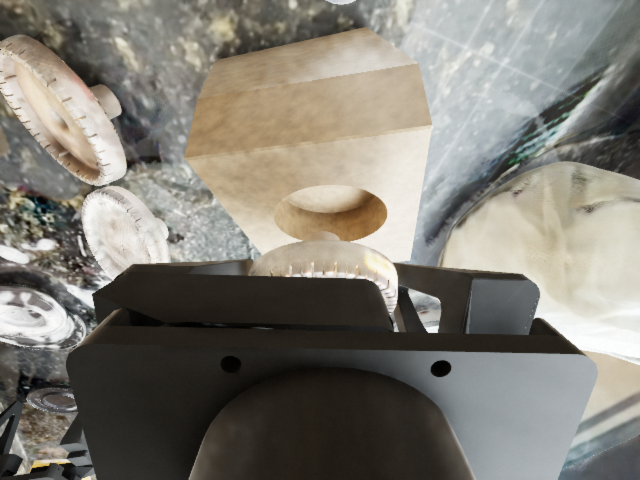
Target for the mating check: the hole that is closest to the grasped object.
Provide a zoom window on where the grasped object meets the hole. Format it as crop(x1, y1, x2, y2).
crop(220, 90, 450, 320)
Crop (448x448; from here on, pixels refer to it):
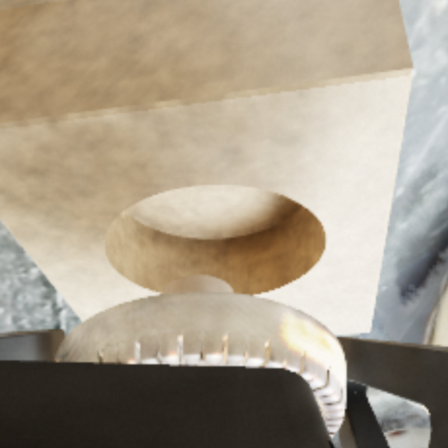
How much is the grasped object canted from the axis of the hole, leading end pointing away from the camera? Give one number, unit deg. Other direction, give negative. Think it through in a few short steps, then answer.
Leading end at (198, 295)
20 mm back along its center line: (199, 360)
If it were straight, that would be at (199, 366)
The difference has a component of 4.5 px toward the camera
At about 1.42 px/mm, that's 4.5 / 1.42 = 3.2 mm
Its back end leans asin(3.2 / 20) = 9° that way, so its leading end points away from the camera
So: 9
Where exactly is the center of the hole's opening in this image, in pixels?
(214, 251)
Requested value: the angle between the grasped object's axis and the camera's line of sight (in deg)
54 deg
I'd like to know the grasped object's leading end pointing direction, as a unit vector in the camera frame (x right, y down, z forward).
[-0.01, -0.81, 0.59]
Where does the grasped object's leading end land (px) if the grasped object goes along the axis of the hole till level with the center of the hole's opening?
(197, 252)
